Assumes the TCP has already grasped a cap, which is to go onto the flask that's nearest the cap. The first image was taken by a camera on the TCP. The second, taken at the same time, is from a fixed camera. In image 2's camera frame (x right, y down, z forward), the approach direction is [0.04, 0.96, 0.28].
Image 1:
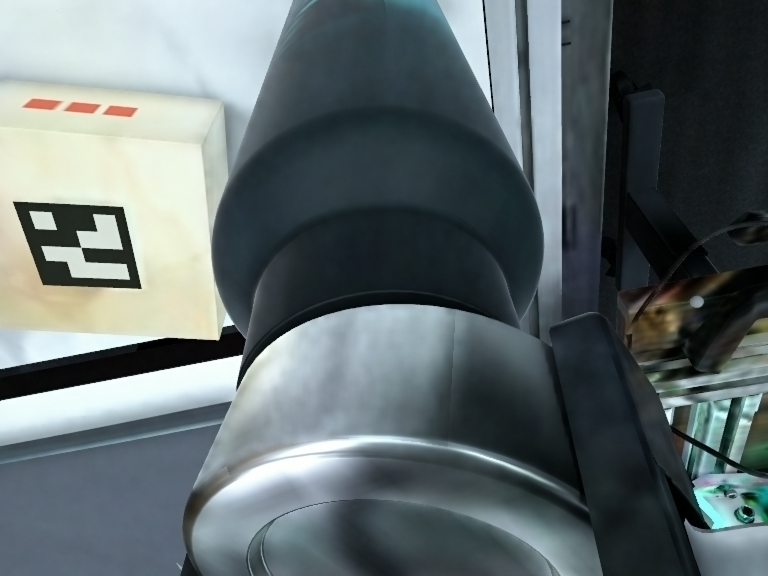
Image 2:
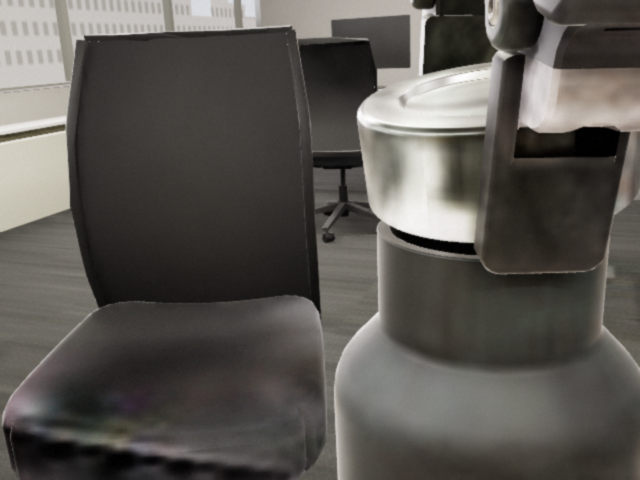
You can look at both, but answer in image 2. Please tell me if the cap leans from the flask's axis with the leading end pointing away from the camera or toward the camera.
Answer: Away

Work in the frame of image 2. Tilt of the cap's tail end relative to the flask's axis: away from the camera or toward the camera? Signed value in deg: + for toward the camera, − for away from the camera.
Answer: +10

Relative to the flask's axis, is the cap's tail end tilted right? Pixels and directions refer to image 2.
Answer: No

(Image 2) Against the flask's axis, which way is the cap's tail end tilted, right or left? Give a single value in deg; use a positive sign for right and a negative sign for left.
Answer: -4

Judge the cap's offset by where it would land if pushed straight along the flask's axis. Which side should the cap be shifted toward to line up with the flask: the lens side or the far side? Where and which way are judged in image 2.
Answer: the lens side
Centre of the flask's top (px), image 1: [387, 407]
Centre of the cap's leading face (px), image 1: [417, 446]
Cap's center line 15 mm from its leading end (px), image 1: [407, 538]
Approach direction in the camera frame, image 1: [-0.04, -0.62, 0.78]
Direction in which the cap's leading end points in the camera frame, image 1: [0.14, -0.60, 0.79]
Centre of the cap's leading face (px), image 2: [496, 187]
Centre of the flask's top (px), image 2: [488, 224]
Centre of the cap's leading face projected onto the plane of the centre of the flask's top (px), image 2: [495, 220]
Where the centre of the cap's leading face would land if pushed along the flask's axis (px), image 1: [413, 407]

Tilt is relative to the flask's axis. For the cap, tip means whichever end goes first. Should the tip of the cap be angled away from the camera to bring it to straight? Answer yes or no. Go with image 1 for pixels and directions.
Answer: no

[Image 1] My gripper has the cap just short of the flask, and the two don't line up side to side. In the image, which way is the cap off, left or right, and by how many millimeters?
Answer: Right, 4 mm

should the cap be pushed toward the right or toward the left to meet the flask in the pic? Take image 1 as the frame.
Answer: toward the left

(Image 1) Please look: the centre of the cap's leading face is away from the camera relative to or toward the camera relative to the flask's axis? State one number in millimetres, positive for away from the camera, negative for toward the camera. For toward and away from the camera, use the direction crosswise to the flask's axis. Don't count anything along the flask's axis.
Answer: +1

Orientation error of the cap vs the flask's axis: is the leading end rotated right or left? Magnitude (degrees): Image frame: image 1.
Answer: Right, 10 deg
